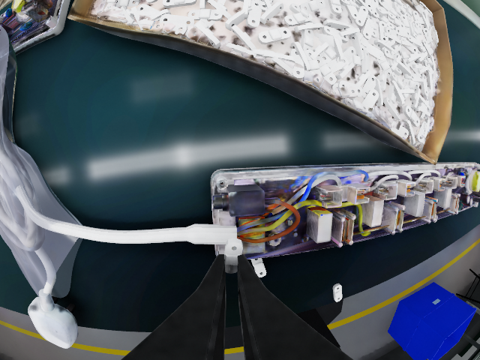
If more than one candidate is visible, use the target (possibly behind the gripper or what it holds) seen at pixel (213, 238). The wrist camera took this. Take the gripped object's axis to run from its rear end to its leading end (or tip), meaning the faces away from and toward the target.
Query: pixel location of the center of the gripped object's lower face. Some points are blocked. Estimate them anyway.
(232, 254)
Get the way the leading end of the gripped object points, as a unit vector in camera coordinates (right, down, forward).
[-0.04, -0.42, 0.91]
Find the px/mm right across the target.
1.7
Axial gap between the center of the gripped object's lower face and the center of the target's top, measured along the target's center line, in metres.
0.0224 m
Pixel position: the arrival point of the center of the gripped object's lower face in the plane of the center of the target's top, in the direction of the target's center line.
(228, 236)
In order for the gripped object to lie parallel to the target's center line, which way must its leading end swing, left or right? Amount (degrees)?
6 deg left
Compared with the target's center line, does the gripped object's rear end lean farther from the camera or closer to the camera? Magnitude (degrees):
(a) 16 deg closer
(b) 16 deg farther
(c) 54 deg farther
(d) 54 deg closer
b
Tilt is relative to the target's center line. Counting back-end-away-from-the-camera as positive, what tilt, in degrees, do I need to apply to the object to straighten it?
-16 degrees
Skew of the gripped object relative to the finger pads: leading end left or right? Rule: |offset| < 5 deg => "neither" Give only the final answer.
neither
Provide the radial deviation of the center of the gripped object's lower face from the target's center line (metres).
0.0089
